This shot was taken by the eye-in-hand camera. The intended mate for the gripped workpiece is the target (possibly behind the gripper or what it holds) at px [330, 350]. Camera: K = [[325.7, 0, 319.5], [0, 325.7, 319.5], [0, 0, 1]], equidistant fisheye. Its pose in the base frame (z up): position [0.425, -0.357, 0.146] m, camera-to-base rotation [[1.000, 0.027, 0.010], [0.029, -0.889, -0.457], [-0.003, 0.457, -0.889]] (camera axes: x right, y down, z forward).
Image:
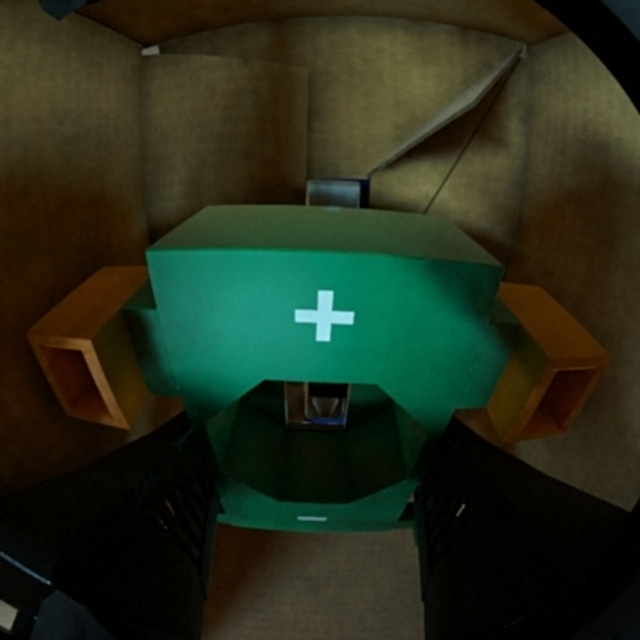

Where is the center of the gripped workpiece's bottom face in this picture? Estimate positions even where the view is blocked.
[318, 371]
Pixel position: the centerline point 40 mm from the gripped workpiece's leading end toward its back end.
[315, 487]
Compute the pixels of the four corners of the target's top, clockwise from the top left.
[307, 288], [359, 289], [348, 399], [305, 398]
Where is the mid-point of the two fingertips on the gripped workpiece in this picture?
[316, 417]
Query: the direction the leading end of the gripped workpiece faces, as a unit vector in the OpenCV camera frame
[0.01, -0.53, 0.85]
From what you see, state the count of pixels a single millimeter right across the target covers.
3.1
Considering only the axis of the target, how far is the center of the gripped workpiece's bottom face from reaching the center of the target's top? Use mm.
7.4 mm
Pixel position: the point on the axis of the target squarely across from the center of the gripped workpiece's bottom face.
[330, 363]
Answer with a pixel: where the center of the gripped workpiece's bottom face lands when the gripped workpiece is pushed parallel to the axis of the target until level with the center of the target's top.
[318, 358]
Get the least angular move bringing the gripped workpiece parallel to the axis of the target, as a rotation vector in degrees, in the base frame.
[-4, 0, 0]
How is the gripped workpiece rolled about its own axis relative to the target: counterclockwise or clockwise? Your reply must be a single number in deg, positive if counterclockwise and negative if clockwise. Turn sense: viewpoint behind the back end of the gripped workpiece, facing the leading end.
-1
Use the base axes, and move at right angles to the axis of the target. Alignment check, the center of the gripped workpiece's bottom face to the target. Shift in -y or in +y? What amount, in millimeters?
+y, 3.3 mm
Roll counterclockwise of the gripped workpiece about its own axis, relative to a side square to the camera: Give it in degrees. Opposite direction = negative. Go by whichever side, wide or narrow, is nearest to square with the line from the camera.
-1
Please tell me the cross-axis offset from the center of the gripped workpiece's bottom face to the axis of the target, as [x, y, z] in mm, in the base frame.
[3.7, 3.3, 0.0]
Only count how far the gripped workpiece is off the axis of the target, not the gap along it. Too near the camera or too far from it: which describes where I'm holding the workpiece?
Too far from it.
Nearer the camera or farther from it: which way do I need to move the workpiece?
Nearer the camera.
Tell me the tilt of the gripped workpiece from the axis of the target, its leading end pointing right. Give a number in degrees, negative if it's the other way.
1
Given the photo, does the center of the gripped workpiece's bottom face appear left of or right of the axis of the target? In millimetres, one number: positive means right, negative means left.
-3.9
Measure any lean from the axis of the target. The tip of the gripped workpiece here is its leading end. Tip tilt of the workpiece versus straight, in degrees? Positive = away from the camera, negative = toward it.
-4°
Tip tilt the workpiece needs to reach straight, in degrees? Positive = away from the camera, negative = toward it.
+4°
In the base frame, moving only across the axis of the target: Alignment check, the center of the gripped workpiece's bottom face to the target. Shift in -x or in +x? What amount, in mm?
+x, 3.7 mm
